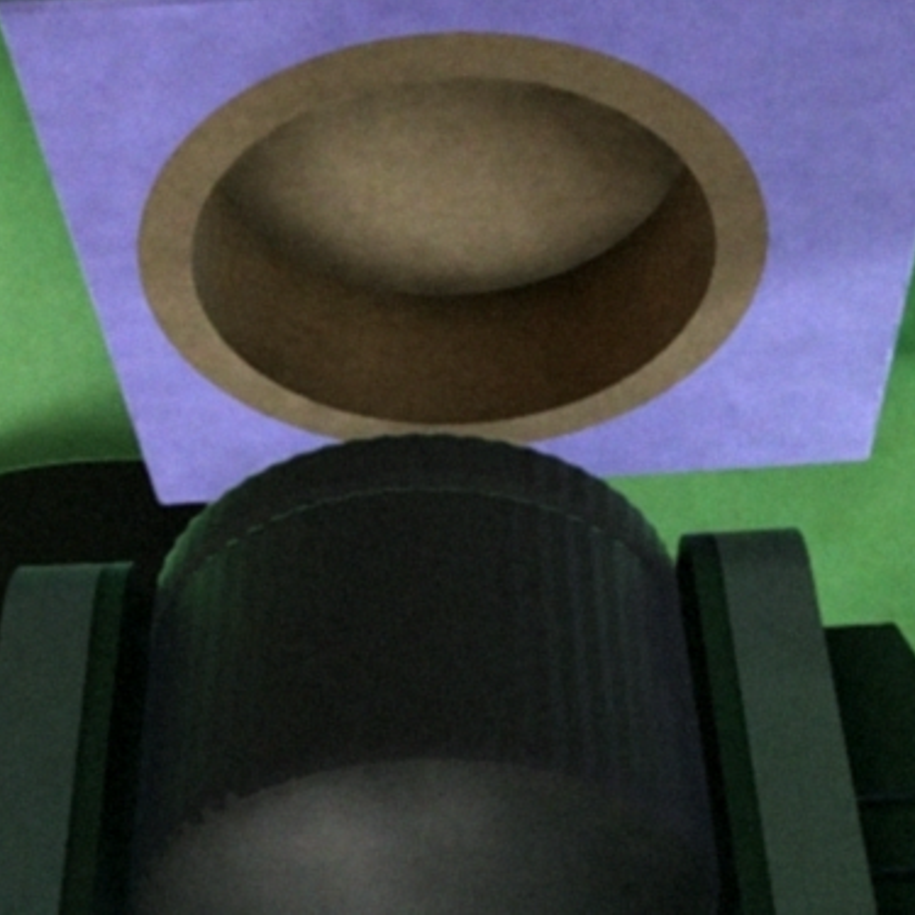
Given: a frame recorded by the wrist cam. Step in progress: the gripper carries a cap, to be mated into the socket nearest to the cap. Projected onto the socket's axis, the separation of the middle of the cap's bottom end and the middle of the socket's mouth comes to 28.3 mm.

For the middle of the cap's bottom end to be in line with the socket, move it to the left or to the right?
right
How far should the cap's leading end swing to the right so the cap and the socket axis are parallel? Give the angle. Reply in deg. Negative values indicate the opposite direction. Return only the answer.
0
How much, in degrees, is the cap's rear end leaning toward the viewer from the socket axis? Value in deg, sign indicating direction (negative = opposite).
10
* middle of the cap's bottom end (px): (419, 610)
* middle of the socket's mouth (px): (455, 271)
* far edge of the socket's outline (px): (459, 425)
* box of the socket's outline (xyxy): [191, 78, 716, 424]
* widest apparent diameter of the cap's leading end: 524 px
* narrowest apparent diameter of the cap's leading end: 342 px
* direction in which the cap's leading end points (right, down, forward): [-0.05, -0.68, 0.74]
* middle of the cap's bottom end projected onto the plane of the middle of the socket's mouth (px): (409, 270)
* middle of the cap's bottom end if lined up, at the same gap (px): (473, 610)
